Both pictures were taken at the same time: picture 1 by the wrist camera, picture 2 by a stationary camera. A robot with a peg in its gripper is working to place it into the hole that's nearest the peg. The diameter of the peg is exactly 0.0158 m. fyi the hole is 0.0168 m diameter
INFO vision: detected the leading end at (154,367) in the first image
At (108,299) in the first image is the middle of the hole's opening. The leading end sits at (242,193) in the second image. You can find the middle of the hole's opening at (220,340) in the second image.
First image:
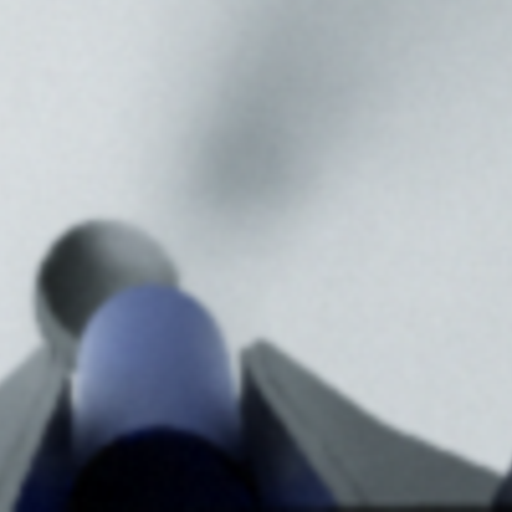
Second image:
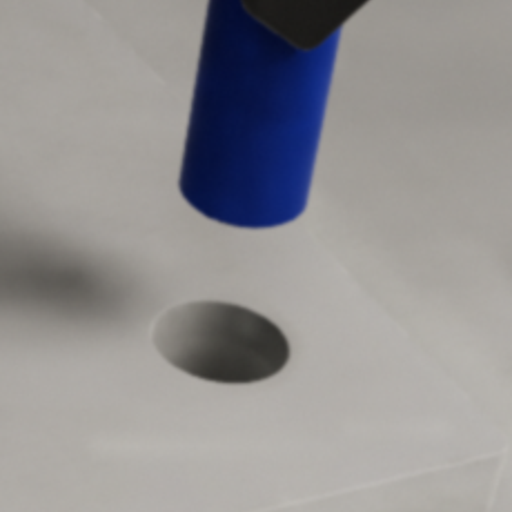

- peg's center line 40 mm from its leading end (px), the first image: (162,504)
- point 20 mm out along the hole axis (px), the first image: (107,350)
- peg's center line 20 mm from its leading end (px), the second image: (268,52)
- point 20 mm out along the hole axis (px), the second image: (247,205)
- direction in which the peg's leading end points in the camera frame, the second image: [-0.13, 0.81, 0.58]
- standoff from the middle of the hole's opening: 1.8 cm
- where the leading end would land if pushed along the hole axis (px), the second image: (218,315)
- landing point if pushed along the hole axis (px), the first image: (151,319)
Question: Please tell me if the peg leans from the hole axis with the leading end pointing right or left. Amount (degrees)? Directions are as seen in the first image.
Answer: 0°
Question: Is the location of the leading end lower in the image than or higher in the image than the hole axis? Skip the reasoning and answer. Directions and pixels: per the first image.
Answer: lower
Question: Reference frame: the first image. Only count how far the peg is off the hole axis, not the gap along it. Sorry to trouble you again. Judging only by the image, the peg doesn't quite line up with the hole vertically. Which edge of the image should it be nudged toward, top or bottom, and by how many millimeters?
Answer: Top, 2 mm
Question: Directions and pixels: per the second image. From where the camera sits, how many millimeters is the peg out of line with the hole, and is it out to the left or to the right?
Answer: 1 mm, to the left
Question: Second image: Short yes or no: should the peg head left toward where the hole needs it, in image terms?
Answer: No
